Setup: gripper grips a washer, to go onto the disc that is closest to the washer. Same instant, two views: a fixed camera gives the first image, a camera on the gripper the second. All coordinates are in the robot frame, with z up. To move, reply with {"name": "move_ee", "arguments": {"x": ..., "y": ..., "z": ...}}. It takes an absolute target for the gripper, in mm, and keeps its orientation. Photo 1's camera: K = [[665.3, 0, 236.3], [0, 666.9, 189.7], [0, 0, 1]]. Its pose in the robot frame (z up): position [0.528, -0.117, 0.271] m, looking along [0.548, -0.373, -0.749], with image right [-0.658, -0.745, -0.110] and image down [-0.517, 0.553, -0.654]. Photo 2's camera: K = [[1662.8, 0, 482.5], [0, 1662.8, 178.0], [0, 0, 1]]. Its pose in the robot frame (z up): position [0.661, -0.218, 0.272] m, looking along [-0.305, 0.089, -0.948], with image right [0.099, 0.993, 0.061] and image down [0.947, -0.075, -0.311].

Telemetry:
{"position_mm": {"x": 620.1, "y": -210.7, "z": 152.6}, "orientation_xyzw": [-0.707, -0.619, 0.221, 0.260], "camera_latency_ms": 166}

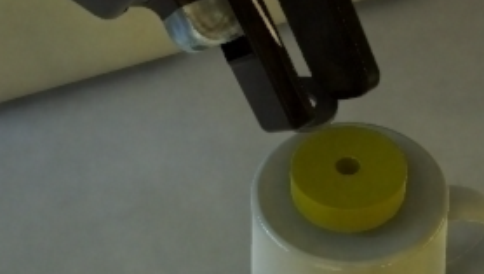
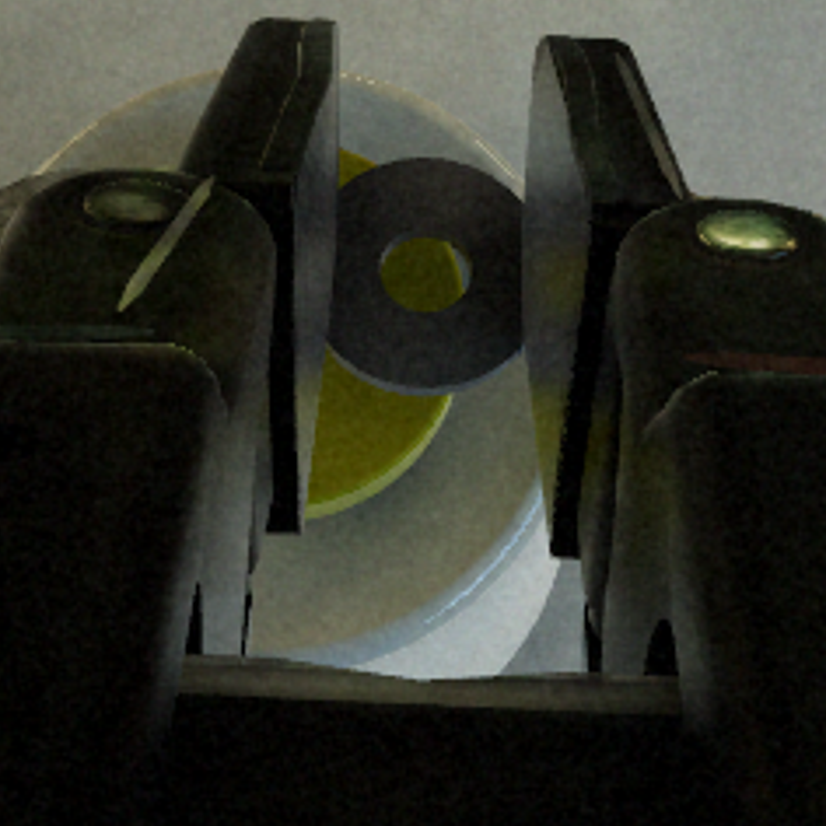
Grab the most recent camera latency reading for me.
166 ms
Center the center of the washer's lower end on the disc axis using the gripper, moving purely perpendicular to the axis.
{"name": "move_ee", "arguments": {"x": 614.8, "y": -223.5, "z": 152.6}}
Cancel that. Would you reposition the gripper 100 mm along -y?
{"name": "move_ee", "arguments": {"x": 620.1, "y": -310.7, "z": 152.6}}
